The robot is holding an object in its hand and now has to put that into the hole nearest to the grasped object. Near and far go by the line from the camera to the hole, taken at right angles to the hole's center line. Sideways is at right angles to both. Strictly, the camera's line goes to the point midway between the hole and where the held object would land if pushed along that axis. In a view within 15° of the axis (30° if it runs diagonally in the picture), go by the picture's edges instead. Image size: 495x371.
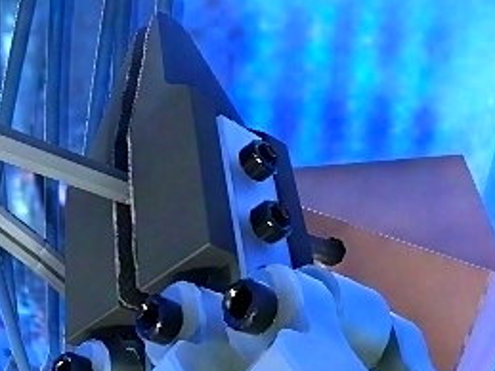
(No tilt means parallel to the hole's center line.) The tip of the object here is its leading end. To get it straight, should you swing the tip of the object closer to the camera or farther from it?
farther
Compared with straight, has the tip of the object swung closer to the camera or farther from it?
closer
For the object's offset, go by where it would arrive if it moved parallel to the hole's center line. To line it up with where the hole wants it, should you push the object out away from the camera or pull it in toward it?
Pull in
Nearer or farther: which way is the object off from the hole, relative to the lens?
Farther
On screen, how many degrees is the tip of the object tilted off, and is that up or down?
6°, up
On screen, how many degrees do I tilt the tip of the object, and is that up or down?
6°, down
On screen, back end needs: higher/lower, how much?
Higher, 6°
